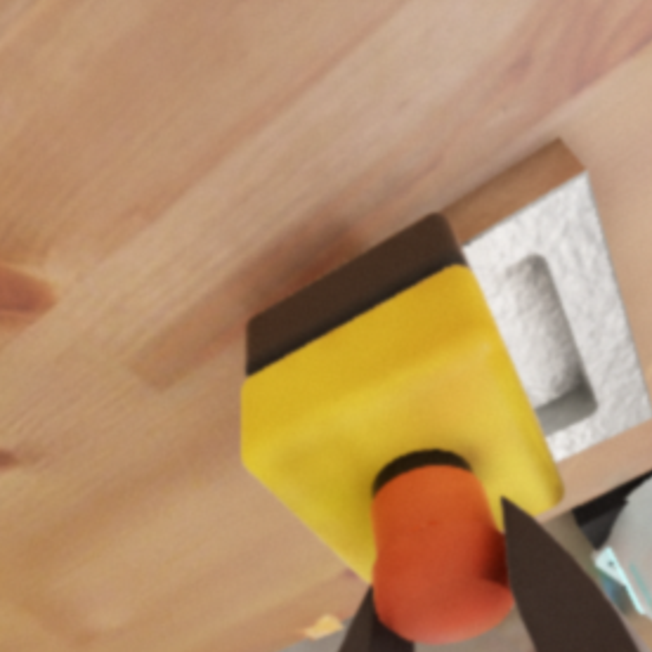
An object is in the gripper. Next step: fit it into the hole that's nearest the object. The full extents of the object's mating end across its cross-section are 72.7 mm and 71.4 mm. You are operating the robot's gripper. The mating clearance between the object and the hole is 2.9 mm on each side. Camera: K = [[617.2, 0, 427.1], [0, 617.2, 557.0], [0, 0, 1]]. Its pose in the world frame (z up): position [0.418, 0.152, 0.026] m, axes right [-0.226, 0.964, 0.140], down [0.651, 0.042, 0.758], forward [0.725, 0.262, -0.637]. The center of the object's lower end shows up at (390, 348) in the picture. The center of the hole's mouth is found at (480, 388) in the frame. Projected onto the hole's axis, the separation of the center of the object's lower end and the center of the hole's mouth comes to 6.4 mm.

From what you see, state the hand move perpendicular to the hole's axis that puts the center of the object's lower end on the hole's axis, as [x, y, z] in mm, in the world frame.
[15.5, 39.1, 0.0]
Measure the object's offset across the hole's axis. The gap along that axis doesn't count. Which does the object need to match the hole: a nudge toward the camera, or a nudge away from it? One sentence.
It needs a nudge away from the camera.
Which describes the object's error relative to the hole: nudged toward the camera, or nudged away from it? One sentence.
It's nudged toward the camera.
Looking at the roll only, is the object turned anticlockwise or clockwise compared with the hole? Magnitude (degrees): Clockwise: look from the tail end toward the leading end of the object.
1 deg clockwise
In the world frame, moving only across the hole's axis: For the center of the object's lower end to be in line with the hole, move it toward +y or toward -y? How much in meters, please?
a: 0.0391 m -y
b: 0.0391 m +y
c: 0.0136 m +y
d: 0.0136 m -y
b
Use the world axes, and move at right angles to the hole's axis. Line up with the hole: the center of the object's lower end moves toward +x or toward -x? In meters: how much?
0.0155 m +x
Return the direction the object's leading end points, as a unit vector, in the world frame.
[-0.08, -0.04, -1.00]
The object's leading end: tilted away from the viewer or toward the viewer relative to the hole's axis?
toward
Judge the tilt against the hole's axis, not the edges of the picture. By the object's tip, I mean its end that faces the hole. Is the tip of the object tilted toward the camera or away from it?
toward
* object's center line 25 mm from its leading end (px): (399, 396)
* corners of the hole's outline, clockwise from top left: (339, 362), (541, 247), (601, 411), (435, 490)
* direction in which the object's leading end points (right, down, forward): [-0.16, -0.81, 0.57]
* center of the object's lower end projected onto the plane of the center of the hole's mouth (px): (388, 338)
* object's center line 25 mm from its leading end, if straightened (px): (398, 390)
